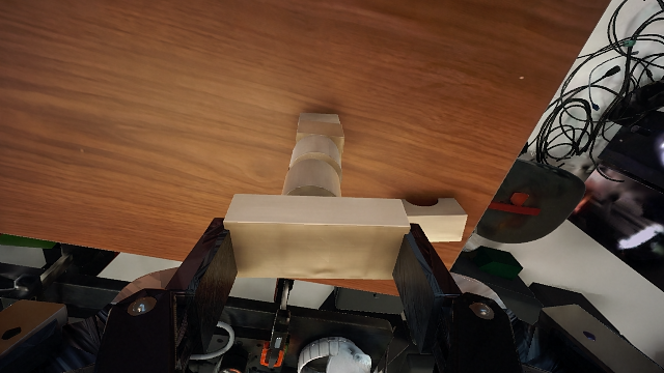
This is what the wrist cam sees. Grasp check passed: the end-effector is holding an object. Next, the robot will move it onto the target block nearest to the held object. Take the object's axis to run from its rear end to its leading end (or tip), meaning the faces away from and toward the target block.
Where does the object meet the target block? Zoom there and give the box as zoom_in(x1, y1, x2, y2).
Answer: zoom_in(210, 80, 440, 310)
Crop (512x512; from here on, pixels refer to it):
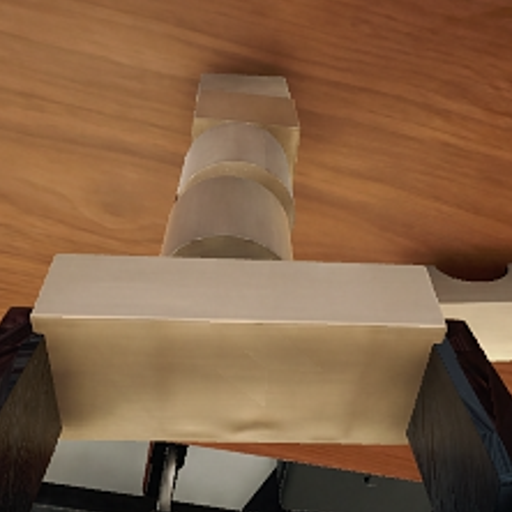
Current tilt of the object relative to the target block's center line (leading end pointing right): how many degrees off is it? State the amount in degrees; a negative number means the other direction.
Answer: 0
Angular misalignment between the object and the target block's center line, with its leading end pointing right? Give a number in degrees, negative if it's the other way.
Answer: 0
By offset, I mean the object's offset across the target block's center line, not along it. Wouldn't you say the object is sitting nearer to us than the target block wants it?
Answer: Yes
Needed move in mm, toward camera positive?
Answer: -4 mm
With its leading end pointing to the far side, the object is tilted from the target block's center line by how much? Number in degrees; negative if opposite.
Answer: -8
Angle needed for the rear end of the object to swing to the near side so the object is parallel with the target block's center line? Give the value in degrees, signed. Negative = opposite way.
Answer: 8
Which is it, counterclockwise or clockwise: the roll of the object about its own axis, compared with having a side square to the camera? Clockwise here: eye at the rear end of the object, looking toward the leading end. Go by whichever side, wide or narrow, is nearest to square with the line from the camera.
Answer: Clockwise
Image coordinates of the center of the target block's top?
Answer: [226, 299]
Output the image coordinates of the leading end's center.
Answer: [240, 321]
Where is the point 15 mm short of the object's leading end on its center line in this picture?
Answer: [240, 388]
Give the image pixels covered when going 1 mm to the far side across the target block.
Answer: 4.3
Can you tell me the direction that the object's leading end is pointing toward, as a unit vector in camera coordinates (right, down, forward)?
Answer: [-0.03, -0.60, 0.80]
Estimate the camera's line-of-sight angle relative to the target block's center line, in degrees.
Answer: 34°
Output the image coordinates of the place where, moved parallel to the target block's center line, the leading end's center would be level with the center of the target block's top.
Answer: [241, 281]
